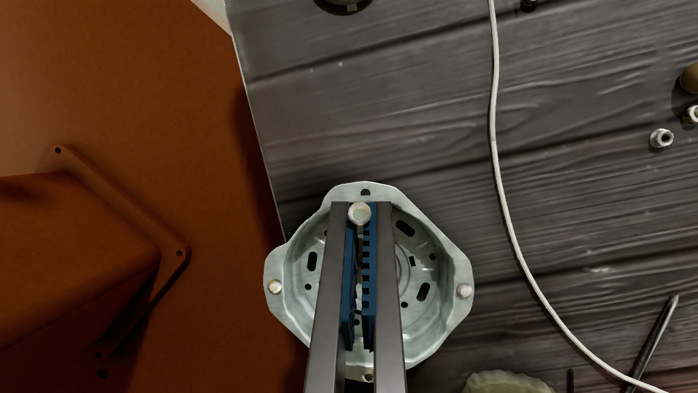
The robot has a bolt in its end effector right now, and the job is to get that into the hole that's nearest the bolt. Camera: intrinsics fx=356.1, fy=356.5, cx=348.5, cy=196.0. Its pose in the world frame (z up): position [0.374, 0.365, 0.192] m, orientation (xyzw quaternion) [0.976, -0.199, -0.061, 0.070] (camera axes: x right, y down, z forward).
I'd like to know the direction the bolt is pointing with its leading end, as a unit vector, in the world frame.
[-0.05, -0.08, -1.00]
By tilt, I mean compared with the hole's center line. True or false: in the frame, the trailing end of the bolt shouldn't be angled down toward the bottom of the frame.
False
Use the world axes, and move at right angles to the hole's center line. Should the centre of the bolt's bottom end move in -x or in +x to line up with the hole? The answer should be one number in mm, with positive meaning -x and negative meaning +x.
0.3
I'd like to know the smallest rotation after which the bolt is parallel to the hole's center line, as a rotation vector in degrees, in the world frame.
[4, -3, 0]
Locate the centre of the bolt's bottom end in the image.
(362, 205)
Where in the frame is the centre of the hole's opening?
(365, 193)
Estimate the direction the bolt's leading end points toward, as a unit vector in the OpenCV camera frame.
[0.08, -0.07, 0.99]
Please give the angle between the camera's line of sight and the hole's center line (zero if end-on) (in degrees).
9
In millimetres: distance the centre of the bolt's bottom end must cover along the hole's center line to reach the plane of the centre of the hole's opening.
Hard to tell when looking along the axis: probably 17 to 34 mm. A side view would settle it.
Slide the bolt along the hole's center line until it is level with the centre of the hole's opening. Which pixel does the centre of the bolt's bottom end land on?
(366, 193)
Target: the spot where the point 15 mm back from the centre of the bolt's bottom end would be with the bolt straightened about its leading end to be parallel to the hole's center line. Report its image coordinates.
(360, 214)
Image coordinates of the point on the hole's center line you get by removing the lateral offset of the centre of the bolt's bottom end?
(361, 205)
